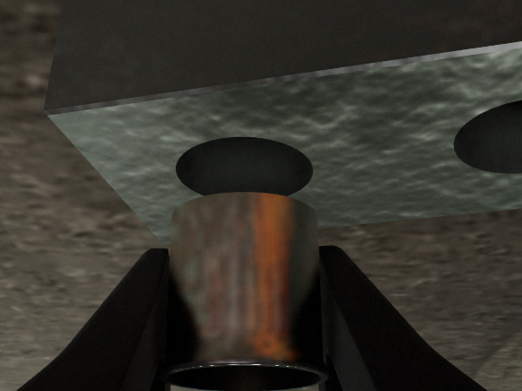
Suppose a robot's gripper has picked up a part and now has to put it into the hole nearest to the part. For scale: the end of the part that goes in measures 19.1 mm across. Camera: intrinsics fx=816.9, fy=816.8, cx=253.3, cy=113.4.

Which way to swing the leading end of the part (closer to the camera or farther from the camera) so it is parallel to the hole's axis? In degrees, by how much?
farther, 5.6°
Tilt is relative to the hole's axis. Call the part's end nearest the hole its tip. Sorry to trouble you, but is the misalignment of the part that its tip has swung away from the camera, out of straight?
No
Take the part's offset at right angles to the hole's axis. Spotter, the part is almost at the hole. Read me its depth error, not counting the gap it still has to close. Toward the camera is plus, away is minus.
+12.9 mm
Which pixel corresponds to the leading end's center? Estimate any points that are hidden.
[244, 218]
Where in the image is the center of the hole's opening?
[244, 172]
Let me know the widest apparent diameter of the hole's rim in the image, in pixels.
137 px
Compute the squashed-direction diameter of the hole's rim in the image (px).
65 px
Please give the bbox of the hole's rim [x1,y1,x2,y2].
[176, 136, 313, 202]
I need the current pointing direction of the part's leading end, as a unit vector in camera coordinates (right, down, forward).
[0.00, -0.89, 0.45]
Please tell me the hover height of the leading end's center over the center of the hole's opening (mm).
13.8 mm
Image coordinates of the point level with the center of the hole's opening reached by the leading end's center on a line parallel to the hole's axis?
[246, 128]
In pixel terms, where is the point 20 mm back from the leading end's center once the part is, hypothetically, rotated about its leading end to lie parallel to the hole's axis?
[241, 372]
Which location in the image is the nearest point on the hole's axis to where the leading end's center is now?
[242, 256]
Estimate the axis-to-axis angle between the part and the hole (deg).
5.7°
